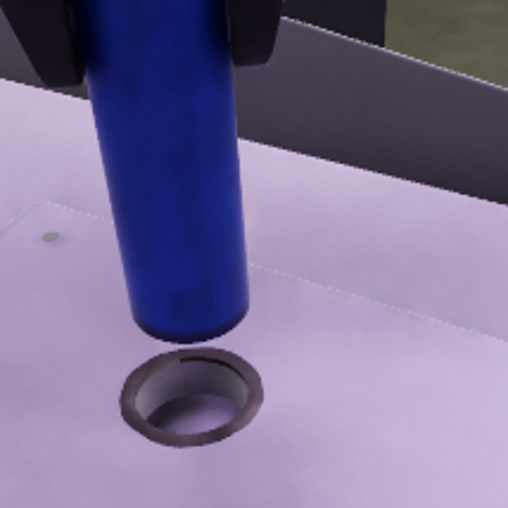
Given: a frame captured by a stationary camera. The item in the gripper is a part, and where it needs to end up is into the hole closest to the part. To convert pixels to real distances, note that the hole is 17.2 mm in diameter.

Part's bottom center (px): (190, 305)
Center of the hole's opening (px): (191, 393)
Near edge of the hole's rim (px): (195, 433)
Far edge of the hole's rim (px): (187, 356)
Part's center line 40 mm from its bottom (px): (153, 23)
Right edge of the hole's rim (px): (248, 387)
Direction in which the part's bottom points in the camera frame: [0.07, 0.64, 0.76]
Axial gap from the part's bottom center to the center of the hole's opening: 20 mm
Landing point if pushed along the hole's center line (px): (202, 410)
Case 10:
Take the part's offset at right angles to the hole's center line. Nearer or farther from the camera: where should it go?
farther
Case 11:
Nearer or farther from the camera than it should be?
nearer
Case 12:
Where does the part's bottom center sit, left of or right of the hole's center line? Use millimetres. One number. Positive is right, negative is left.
1
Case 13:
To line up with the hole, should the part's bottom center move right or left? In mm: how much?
Left, 1 mm
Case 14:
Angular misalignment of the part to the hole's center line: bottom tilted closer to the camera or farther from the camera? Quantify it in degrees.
Farther, 3.9 deg
